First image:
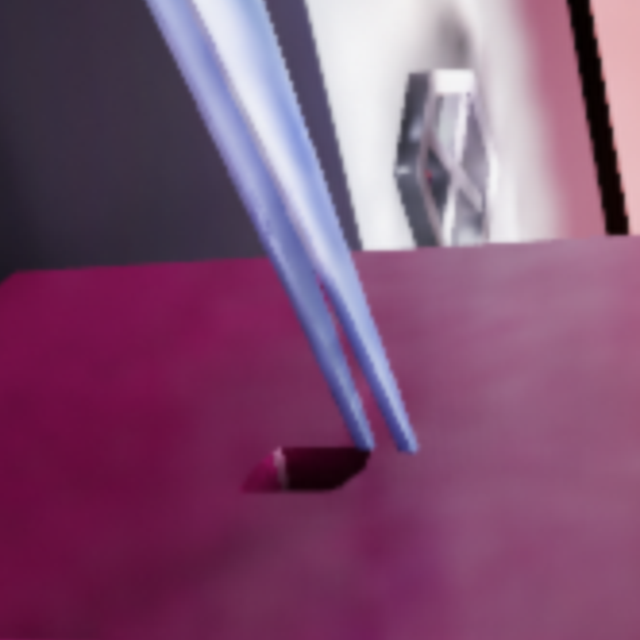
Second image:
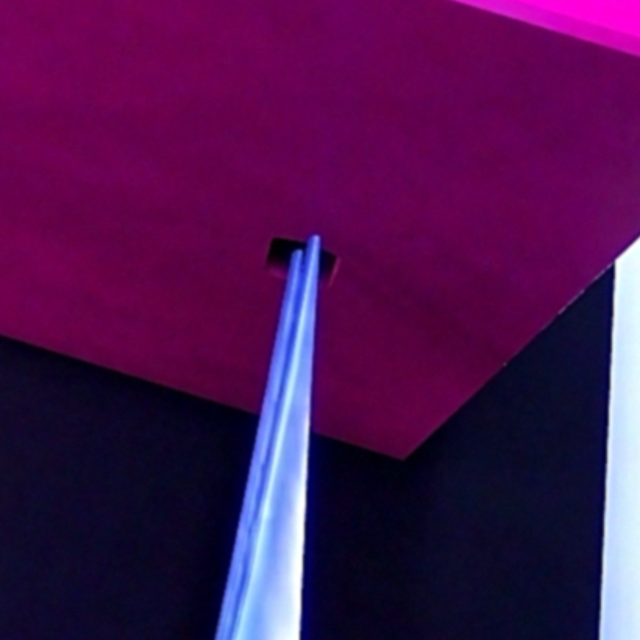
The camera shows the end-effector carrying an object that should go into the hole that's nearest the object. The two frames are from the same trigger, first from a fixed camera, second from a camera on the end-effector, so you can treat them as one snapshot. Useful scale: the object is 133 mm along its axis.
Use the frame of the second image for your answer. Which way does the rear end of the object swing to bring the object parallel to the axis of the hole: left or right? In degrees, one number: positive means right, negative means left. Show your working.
Leading end at [306, 245]
20 mm back along its center line: [273, 507]
If it were straight, that would be at [233, 493]
The difference has a component of 42.7 px right
At about 14.63 px/mm, that's 42.7 / 14.63 = 2.9 mm
Its rear end leans asin(2.9 / 20) = 8° that way, so its leading end points left
So: -8
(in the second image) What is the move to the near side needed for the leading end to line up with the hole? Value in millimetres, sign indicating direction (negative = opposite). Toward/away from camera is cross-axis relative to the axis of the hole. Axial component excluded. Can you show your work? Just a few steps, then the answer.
The second image: leading end at [306, 245], hole at [301, 263]
The first image: leading end at [387, 448], hole at [308, 469]
Let g be the gap along the axis, d the offset away from the second image's camera, and s the offset to the right in the second image
s ≈ 0.0 mm
In the second image it looks -1.5 mm out along the axis: 0.88 g + 0.47 d = -1.5
In the first image it looks 4.9 mm across the axis (right is positive): -0.89 d - 0.46 s = 4.9
Solving: g = 1.2 mm, d = -5.5 mm
So: -5.5
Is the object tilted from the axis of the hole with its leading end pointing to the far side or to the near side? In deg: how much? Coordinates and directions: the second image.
near side, 5 degrees
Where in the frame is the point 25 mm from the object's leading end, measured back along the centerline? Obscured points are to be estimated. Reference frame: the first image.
[239, 75]
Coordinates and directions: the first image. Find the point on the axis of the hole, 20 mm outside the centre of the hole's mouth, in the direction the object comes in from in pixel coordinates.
[233, 159]
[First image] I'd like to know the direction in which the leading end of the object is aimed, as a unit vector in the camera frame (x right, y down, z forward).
[0.33, 0.80, 0.50]
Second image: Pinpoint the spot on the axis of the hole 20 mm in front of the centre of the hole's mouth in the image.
[234, 494]
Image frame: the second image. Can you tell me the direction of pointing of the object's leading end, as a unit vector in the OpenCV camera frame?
[0.13, -0.89, 0.45]
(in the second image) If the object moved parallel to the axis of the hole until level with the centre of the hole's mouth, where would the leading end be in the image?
[309, 232]
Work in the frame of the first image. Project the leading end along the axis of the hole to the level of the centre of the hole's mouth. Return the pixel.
[391, 466]
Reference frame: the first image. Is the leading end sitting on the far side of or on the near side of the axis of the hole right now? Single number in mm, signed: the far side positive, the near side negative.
-2.4
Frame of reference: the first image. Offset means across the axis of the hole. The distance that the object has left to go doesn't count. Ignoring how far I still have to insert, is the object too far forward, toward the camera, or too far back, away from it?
It's too far forward.
